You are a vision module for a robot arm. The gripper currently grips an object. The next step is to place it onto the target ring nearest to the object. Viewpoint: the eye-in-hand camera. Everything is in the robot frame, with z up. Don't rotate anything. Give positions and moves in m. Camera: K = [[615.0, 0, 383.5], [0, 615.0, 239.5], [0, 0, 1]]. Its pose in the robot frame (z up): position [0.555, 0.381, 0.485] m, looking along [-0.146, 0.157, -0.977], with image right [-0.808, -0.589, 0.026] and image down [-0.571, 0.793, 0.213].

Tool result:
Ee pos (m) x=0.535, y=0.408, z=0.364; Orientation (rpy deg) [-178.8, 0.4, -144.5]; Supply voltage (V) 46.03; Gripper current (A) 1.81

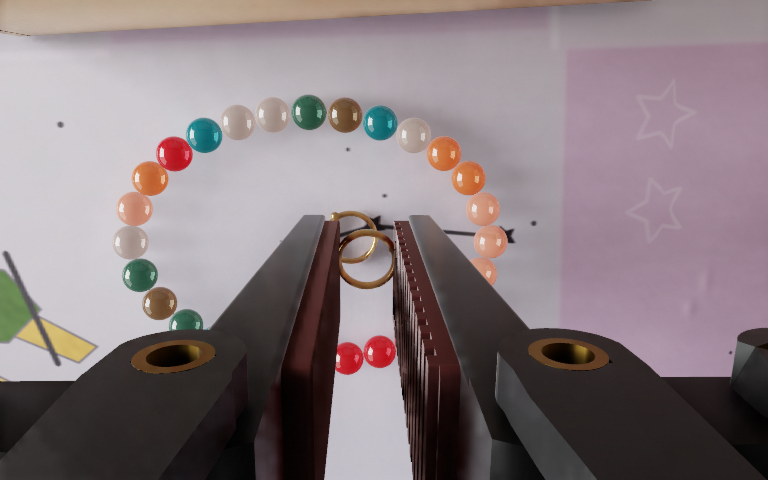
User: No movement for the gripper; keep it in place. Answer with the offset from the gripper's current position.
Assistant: x=0.000, y=0.000, z=0.000

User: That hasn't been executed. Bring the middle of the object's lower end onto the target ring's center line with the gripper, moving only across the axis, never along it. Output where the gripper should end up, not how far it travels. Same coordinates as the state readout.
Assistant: x=0.539, y=0.410, z=0.364

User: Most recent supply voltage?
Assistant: 46.03 V
